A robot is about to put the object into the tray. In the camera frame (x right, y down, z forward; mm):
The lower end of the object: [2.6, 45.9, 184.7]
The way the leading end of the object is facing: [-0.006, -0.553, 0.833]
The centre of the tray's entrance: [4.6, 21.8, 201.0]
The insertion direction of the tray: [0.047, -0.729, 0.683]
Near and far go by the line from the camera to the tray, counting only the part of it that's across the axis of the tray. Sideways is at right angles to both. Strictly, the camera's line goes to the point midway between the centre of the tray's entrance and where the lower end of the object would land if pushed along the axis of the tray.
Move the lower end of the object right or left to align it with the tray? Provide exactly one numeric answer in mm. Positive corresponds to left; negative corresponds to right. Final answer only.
-0.6

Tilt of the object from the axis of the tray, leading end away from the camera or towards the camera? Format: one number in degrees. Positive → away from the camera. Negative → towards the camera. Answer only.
+13

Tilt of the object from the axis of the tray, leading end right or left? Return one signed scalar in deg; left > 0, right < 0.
+3

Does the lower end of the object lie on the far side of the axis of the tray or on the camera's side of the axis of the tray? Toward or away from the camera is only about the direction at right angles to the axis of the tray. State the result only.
Far side
